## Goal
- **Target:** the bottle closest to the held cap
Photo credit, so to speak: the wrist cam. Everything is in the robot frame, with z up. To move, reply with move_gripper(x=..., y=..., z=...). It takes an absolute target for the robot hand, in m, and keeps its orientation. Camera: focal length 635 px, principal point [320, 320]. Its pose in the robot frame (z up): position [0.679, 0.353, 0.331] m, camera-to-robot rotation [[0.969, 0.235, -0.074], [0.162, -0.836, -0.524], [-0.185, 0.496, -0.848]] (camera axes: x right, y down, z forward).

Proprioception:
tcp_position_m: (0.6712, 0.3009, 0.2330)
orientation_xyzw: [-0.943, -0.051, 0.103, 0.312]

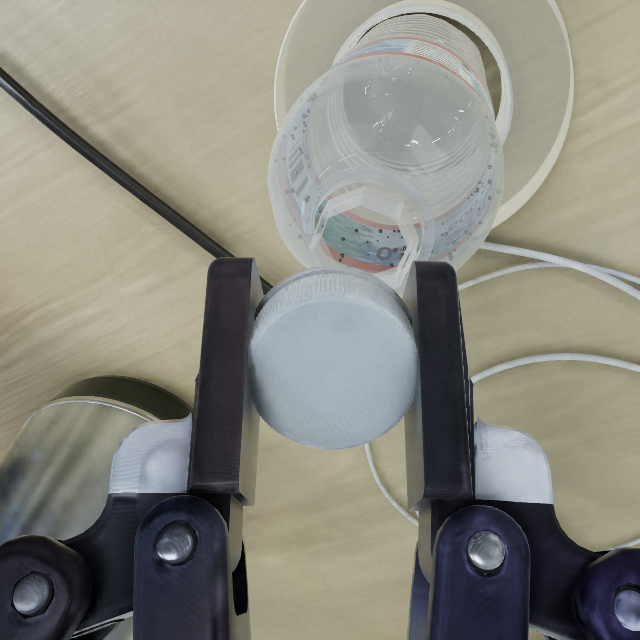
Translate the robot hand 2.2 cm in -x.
move_gripper(x=0.6492, y=0.3009, z=0.2330)
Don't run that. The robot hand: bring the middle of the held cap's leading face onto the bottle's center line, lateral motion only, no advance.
move_gripper(x=0.6713, y=0.3033, z=0.2330)
